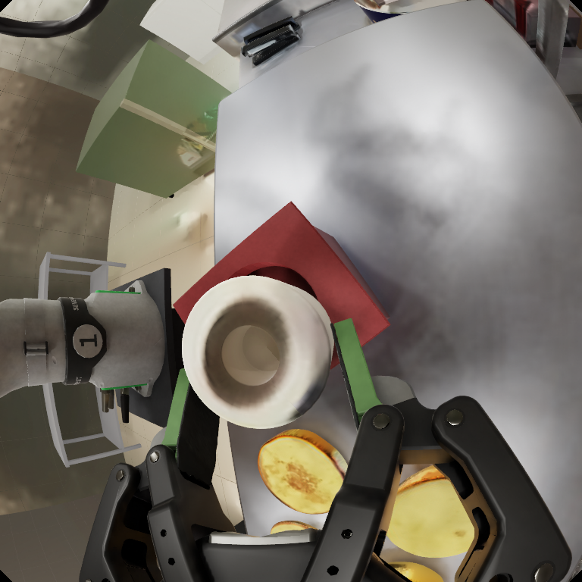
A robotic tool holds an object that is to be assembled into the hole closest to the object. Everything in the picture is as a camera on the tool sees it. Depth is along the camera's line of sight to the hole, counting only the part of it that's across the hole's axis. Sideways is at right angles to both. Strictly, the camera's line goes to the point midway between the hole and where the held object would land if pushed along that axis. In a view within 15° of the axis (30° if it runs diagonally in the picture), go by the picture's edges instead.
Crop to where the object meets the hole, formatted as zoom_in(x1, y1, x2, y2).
zoom_in(170, 210, 410, 450)
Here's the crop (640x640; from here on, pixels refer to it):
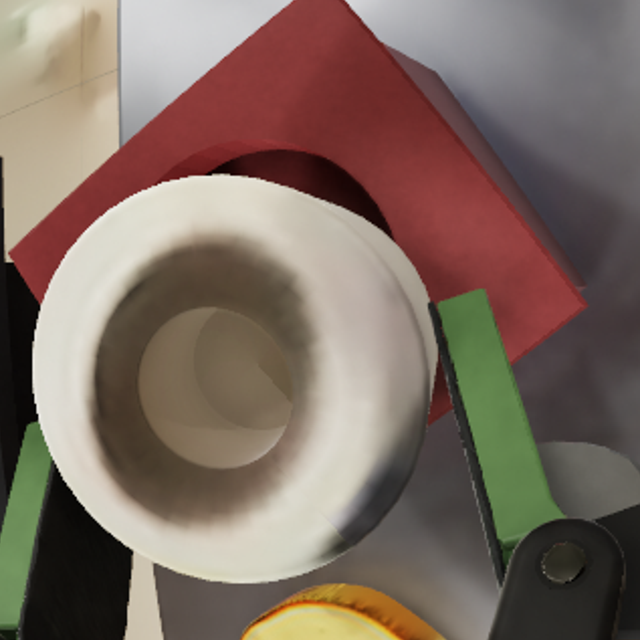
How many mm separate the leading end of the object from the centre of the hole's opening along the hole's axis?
4 mm
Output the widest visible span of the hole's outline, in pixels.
298
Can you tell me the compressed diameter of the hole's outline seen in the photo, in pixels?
284
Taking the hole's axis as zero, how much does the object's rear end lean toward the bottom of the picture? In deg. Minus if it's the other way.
-1
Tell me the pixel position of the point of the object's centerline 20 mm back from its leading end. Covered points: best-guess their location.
(262,361)
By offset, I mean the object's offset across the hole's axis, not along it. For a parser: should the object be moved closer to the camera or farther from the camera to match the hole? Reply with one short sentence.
It should be moved farther from the camera.
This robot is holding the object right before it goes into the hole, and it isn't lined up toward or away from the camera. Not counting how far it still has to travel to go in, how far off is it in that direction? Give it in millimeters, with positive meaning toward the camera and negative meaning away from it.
+3 mm
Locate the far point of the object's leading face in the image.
(164,398)
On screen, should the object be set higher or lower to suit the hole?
higher
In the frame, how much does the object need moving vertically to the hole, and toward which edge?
13 mm, toward the top edge
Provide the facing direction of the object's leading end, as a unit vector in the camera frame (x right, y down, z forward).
[0.18, 0.04, 0.98]
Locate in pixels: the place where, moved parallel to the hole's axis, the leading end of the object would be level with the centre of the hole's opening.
(293,343)
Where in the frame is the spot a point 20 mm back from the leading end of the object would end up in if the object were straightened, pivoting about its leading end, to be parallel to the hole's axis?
(260,364)
